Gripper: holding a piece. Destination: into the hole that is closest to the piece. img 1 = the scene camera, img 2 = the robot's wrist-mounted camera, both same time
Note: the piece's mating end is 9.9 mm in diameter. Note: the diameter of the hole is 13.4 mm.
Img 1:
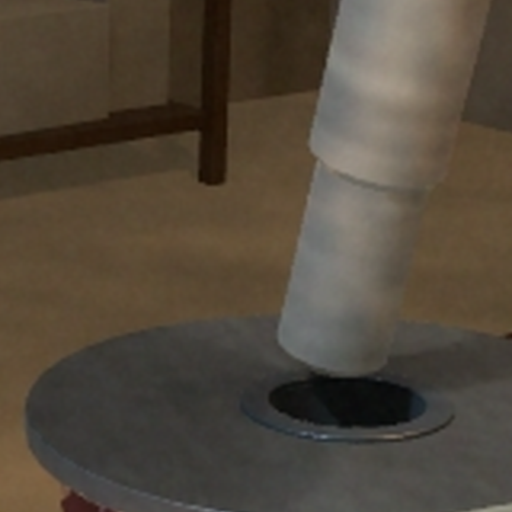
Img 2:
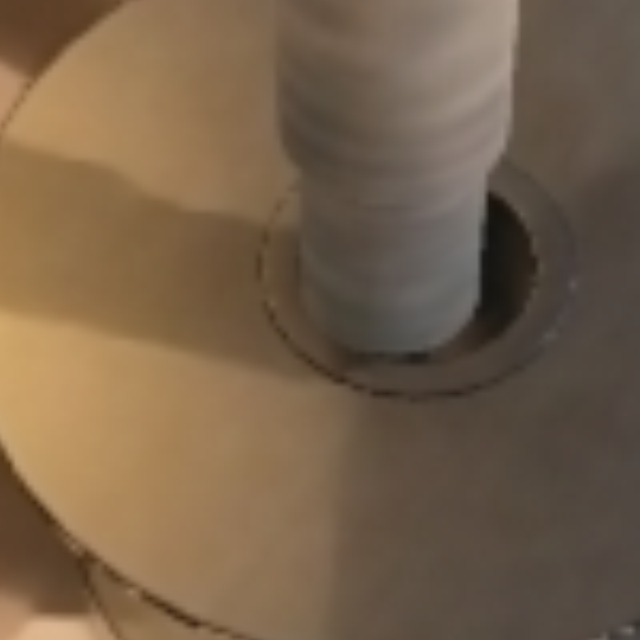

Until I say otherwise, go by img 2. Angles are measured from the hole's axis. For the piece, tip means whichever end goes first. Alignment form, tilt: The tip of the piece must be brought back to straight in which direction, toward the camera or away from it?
The tip must be brought back 12° away from the camera.

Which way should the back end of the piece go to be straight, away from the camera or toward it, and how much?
Toward the camera, 12 degrees.

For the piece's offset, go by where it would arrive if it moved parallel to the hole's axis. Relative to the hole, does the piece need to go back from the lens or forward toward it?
Back from the lens, 4 mm.

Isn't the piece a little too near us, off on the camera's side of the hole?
Yes

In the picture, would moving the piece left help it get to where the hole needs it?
No

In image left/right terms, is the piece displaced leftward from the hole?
Yes
